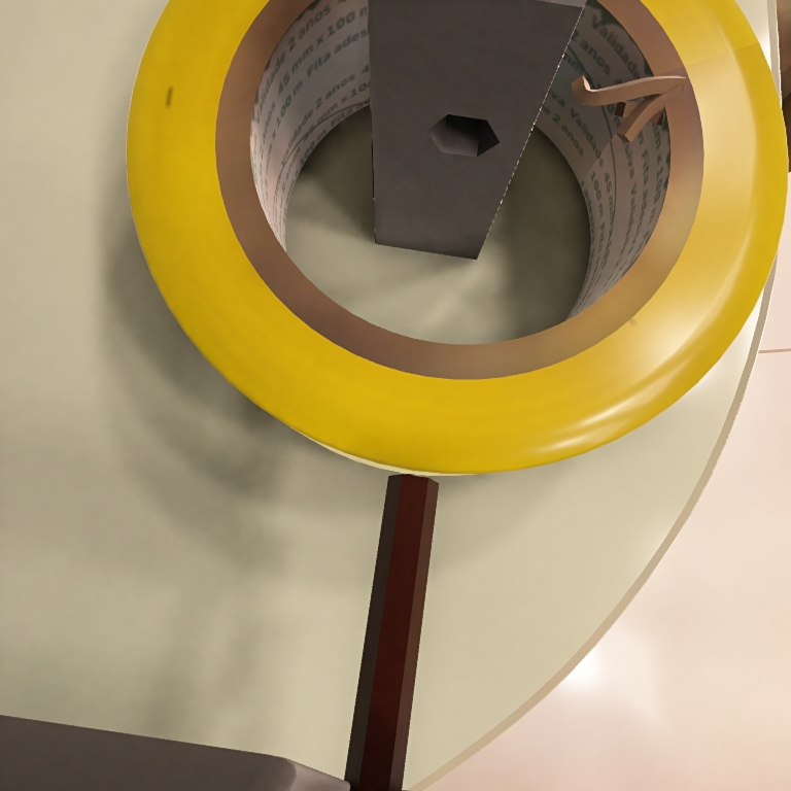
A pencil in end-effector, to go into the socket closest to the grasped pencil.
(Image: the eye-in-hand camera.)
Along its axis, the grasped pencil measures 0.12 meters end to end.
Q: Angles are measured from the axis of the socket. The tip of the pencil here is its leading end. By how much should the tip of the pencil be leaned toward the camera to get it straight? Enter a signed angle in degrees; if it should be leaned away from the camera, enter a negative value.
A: 10°

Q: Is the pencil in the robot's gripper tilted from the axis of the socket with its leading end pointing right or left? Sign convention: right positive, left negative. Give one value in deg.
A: -1

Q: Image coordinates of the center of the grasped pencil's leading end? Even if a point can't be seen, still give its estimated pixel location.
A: [413, 478]

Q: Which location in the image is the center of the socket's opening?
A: [463, 136]

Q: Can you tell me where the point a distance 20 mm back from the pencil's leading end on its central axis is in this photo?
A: [394, 620]

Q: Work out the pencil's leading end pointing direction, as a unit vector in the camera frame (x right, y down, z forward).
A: [0.14, -0.94, 0.30]

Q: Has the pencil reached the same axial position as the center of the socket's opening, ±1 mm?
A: no

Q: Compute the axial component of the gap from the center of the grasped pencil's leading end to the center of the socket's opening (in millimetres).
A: 54.9

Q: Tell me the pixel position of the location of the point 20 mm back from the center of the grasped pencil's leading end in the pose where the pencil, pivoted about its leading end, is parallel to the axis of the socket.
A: [393, 617]

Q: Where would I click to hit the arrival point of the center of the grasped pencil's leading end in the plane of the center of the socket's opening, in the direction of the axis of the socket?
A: [464, 137]
